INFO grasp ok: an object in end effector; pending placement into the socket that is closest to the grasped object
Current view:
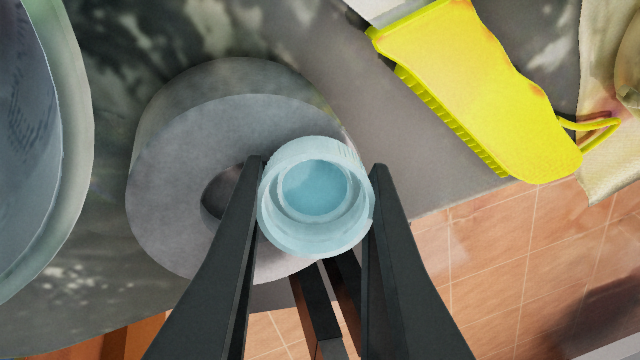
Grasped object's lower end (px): (314, 182)
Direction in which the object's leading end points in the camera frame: [-0.03, -0.42, 0.91]
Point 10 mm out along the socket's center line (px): (258, 225)
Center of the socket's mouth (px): (254, 205)

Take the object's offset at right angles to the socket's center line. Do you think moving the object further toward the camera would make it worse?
Yes

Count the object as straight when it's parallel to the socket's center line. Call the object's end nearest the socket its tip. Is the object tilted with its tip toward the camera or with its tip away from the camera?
It's tilted 13° with its tip away from the camera.
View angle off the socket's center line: 38°
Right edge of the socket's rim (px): (303, 188)

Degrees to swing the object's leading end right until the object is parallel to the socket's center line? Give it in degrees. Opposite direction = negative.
-11

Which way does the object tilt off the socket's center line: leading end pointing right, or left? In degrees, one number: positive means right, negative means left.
11
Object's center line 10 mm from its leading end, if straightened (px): (323, 203)

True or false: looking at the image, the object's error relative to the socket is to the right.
True

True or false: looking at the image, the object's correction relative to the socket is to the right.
False
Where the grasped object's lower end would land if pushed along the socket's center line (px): (309, 172)
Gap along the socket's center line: 5.8 mm
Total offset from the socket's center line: 20.1 mm
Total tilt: 17°
